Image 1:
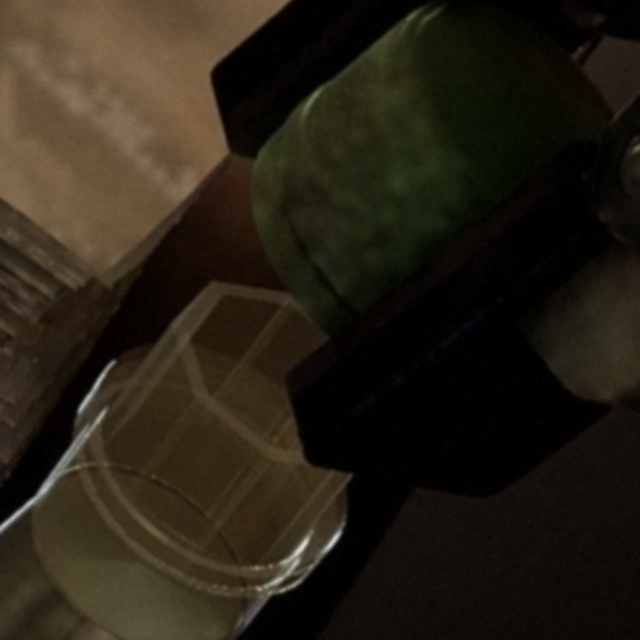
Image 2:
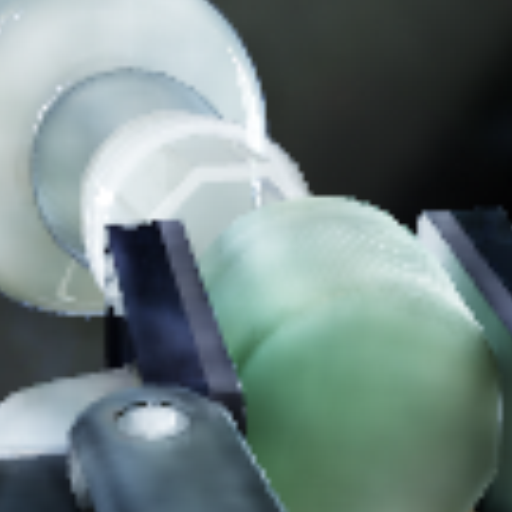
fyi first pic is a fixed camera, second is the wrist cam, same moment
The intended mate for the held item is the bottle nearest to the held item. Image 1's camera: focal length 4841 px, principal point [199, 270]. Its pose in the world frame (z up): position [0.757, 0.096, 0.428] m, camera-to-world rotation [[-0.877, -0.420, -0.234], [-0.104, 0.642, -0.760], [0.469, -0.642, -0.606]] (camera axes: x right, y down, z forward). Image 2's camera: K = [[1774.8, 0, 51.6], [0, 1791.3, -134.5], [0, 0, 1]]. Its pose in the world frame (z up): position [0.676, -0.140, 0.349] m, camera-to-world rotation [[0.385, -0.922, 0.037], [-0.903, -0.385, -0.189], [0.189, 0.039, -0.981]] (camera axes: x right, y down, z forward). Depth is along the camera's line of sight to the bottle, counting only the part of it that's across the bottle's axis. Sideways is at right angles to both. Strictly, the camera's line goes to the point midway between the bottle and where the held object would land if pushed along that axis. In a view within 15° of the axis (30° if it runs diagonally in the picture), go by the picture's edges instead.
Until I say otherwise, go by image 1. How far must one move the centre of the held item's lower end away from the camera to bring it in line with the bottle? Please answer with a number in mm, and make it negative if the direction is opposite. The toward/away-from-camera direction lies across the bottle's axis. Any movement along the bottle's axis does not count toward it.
-4.4

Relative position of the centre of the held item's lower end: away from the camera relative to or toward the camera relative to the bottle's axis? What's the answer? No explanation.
away

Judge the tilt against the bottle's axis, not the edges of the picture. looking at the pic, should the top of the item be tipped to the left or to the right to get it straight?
left

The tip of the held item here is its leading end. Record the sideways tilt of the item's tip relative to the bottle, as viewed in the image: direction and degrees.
Left, 10°
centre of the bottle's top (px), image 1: [282, 375]
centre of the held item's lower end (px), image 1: [368, 253]
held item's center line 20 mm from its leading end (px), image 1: [526, 120]
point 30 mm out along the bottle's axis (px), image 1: [463, 137]
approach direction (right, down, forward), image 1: [-0.47, 0.64, 0.61]
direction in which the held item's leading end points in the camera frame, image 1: [-0.61, 0.53, 0.59]
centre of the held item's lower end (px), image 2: [309, 323]
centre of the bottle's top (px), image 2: [235, 263]
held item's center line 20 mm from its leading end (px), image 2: [362, 430]
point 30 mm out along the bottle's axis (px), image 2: [341, 358]
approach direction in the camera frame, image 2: [-0.19, -0.04, 0.98]
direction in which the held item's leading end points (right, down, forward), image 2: [-0.07, -0.18, 0.98]
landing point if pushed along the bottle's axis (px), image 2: [269, 288]
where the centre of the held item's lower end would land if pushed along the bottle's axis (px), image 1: [297, 346]

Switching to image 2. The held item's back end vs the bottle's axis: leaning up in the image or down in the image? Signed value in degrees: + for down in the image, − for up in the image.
8

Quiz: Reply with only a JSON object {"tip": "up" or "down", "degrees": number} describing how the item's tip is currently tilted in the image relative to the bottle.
{"tip": "up", "degrees": 8}
